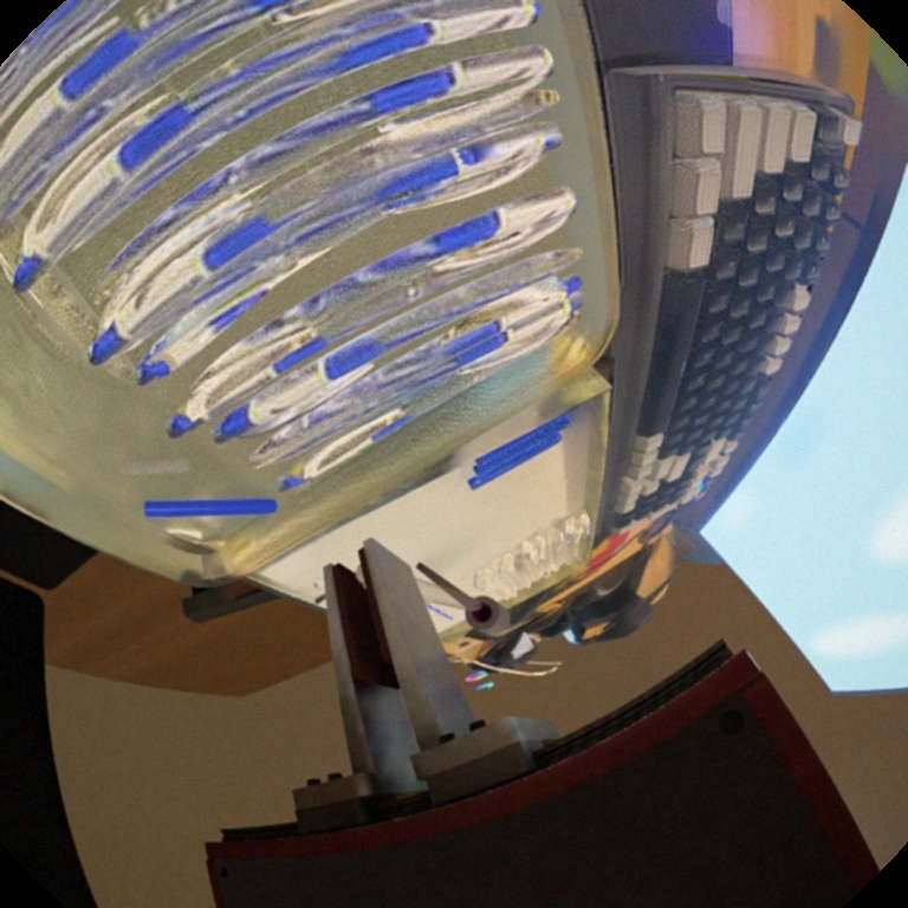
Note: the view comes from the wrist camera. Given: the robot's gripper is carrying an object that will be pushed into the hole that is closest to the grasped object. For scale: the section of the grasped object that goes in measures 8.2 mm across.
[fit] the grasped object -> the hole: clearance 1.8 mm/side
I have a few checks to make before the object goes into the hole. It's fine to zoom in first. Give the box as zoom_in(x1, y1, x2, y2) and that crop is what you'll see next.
zoom_in(430, 540, 550, 660)
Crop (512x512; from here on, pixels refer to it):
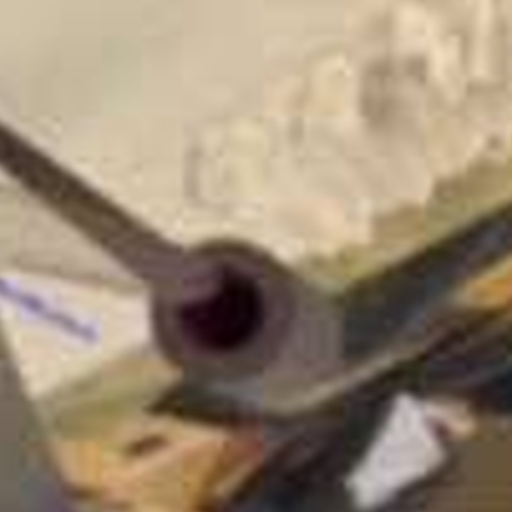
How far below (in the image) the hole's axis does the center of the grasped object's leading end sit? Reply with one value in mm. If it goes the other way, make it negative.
-4.1
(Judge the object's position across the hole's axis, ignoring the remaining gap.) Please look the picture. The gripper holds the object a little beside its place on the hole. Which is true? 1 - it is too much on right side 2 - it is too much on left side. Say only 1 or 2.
2
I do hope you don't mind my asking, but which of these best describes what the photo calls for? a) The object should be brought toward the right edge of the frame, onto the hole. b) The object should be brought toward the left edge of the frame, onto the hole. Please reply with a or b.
a
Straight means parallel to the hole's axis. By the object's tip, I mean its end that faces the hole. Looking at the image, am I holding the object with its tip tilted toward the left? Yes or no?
No
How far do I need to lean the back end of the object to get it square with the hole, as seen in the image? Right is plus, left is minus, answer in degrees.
4°
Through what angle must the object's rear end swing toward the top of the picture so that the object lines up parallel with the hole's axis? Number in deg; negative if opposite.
3
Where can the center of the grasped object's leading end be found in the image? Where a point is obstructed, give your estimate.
(208, 281)
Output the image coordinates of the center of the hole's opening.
(221, 310)
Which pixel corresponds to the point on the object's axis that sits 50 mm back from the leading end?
(80, 246)
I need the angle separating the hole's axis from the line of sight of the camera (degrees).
15°
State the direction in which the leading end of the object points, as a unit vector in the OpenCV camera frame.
[0.36, 0.42, 0.84]
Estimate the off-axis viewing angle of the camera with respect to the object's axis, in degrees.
18°
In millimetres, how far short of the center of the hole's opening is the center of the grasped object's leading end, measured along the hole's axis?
Hard to tell from this far: probably 0 to 15 mm. A closer look would help.
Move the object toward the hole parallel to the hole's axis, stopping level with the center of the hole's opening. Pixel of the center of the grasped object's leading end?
(211, 283)
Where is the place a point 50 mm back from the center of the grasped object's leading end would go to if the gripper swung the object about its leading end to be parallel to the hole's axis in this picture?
(108, 222)
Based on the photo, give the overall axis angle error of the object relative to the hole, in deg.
5°
